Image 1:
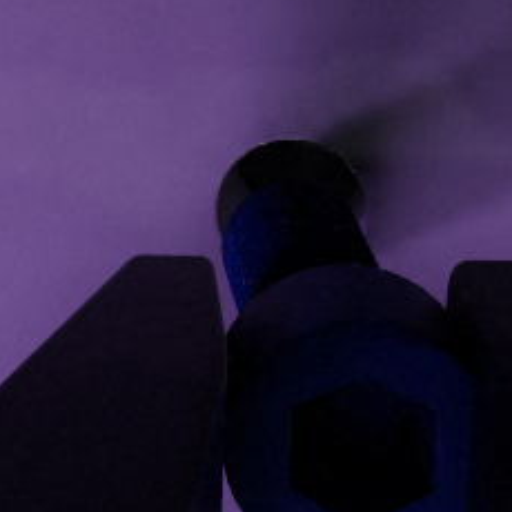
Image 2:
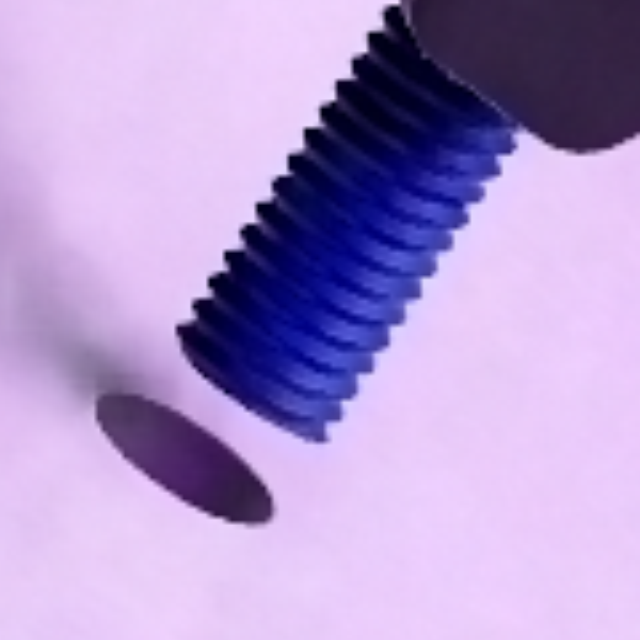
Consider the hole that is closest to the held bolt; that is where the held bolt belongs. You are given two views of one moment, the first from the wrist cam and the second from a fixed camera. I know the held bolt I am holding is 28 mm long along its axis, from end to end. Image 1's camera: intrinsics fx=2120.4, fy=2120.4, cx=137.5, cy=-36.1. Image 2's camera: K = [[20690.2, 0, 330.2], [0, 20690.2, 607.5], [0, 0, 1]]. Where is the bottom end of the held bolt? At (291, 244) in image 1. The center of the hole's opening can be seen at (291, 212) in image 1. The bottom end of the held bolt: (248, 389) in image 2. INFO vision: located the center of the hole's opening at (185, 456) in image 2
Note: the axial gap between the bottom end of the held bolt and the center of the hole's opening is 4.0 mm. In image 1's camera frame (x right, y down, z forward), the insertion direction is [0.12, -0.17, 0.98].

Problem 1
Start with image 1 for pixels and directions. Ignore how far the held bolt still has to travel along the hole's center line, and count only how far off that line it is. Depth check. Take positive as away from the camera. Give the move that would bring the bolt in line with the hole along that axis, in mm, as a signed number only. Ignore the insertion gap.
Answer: -0.7
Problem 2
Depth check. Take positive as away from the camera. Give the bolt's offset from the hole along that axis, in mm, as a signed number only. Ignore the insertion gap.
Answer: +0.7
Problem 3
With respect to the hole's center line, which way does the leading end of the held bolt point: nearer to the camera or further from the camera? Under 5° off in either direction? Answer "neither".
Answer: neither
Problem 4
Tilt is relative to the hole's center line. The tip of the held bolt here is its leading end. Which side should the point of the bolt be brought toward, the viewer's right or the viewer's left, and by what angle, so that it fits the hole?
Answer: The viewer's right, 7.5°
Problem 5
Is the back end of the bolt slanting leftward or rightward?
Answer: It slants rightward.
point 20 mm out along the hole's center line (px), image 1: (272, 322)
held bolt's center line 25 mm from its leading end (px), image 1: (330, 422)
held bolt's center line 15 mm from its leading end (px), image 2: (436, 108)
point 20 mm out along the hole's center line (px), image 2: (429, 97)
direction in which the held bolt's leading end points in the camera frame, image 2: [-0.54, 0.81, 0.22]
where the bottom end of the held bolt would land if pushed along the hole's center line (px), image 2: (199, 462)
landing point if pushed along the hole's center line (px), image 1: (294, 224)
